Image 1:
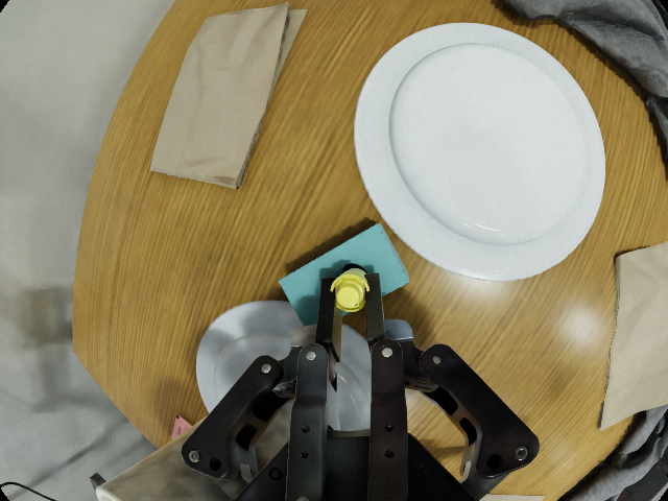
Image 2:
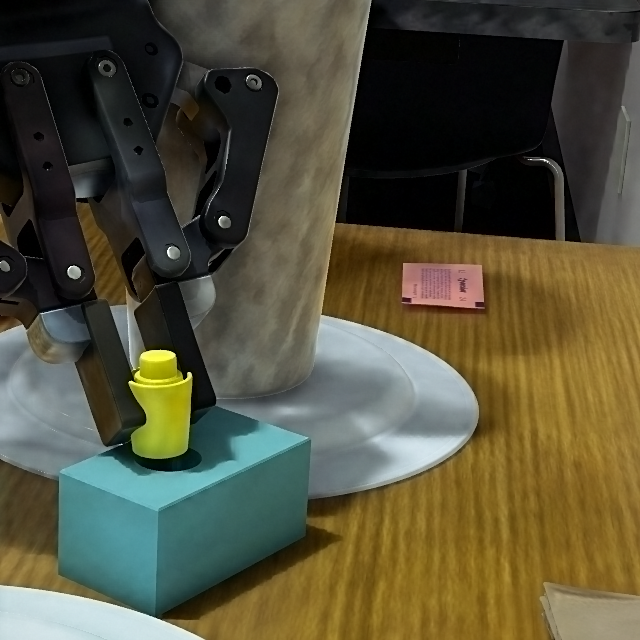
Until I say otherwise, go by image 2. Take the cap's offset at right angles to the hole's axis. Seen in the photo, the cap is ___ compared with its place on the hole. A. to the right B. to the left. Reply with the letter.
B
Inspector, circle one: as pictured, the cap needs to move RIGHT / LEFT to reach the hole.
Right
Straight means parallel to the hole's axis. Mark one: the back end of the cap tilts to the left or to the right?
left
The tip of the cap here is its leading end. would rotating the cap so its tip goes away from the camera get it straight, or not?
yes
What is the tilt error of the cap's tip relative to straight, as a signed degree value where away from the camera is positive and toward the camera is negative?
-2°
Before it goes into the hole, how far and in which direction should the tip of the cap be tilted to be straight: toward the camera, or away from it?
2° away from the camera
